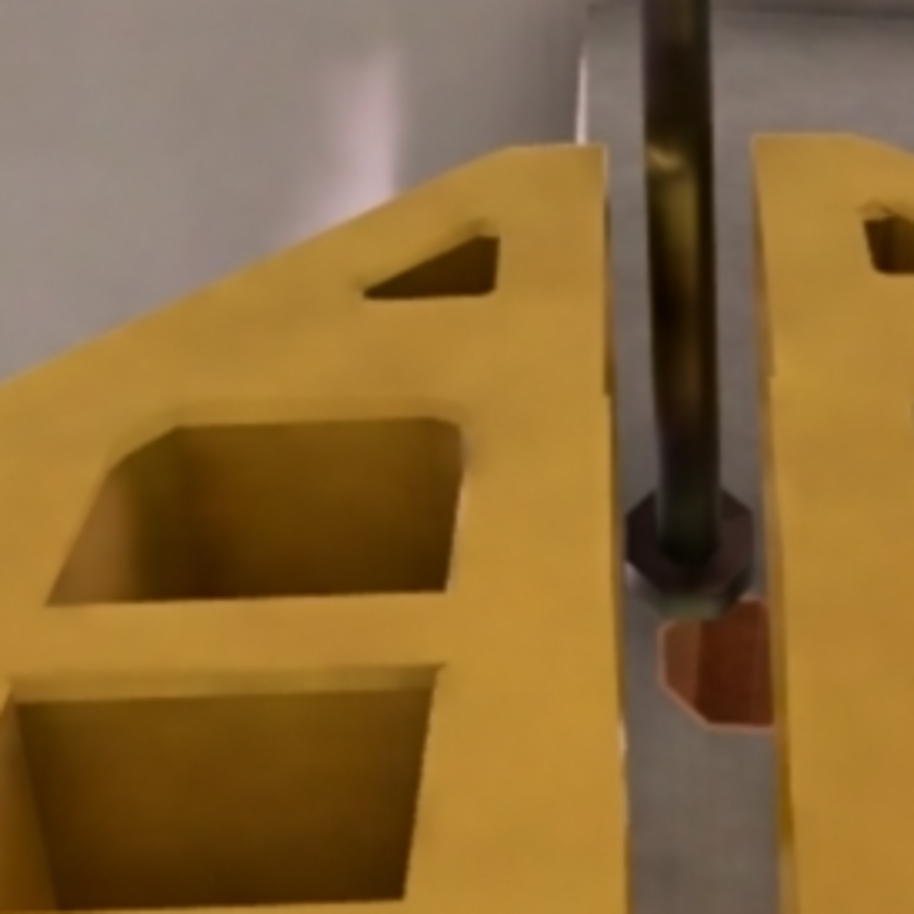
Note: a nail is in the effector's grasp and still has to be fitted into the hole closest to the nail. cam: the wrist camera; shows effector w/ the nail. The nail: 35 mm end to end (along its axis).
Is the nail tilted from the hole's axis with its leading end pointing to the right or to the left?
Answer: right
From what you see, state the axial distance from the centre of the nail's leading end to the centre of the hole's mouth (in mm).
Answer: 7 mm
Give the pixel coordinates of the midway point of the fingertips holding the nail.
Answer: [682, 214]
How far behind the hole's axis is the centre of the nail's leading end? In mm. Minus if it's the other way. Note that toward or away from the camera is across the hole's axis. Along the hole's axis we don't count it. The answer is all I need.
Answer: -2
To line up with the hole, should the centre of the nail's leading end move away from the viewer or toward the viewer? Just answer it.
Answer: away
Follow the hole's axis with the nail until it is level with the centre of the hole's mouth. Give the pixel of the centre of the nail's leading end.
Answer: [679, 692]
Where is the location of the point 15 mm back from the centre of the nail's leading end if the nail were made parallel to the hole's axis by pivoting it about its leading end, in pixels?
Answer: [715, 273]
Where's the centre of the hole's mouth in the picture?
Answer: [735, 660]
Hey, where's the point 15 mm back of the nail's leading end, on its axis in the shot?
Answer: [682, 293]
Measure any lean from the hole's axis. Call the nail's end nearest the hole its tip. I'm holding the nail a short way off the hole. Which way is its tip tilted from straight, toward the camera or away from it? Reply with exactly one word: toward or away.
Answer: away
